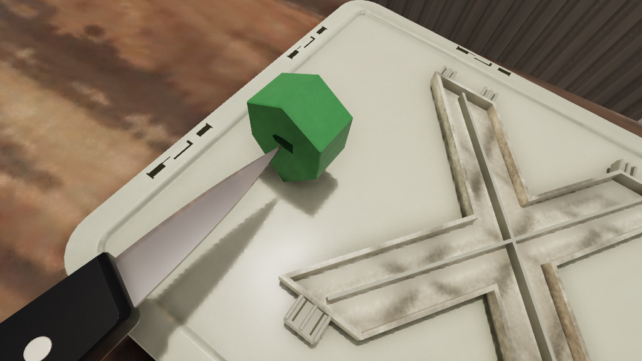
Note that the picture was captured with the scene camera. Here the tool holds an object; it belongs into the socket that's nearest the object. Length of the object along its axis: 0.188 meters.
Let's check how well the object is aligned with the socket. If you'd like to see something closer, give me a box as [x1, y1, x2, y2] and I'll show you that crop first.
[220, 120, 320, 220]
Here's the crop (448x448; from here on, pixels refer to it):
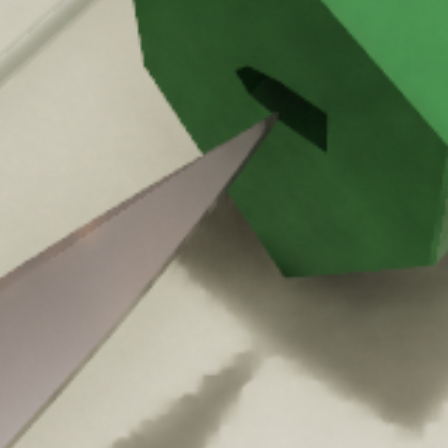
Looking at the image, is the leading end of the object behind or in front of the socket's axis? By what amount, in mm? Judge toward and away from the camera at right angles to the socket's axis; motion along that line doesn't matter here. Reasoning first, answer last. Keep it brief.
Leading end at [276, 115], socket at [280, 102]
Gap along the axis ≈ 0.9 mm
Pushed straight in, it lands at [282, 109]
Its miss has a component of 3.7 px away from the viewer
Scale that way ≈ 4.86 px/mm
Offset = 3.7 / 4.86 = 0.8 mm
=> behind, 0.8 mm
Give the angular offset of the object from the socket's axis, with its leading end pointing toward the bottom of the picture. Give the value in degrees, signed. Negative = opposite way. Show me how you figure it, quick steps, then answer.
Leading end at [276, 115]
30 mm back along its center line: [19, 334]
If it were straight, that would be at [31, 352]
The difference has a component of 21.8 px toward the top of the picture
At about 12.86 px/mm, that's 21.8 / 12.86 = 1.7 mm
Its tail end leans asin(1.7 / 30) = 3° that way, so its leading end points toward the bottom of the picture
=> 3
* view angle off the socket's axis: 64°
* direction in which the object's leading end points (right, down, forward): [0.61, -0.63, 0.49]
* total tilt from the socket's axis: 4°
